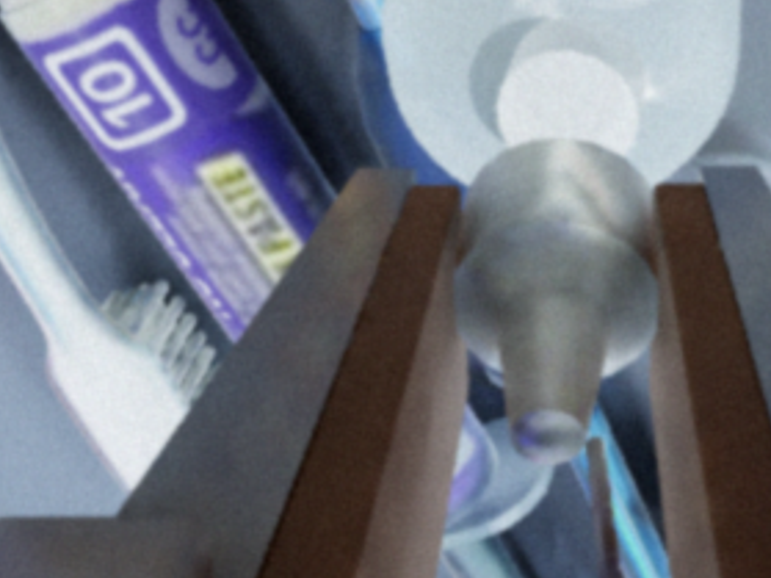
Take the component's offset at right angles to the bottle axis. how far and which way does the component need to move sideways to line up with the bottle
1.1 mm left

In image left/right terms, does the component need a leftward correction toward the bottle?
Yes

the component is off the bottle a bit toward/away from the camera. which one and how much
away, 4.9 mm

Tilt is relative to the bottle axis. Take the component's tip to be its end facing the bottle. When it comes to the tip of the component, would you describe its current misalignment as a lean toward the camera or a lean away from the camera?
Toward

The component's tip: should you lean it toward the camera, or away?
away

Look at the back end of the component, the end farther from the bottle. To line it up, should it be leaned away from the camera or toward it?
Toward it

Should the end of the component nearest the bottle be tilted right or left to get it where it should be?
right
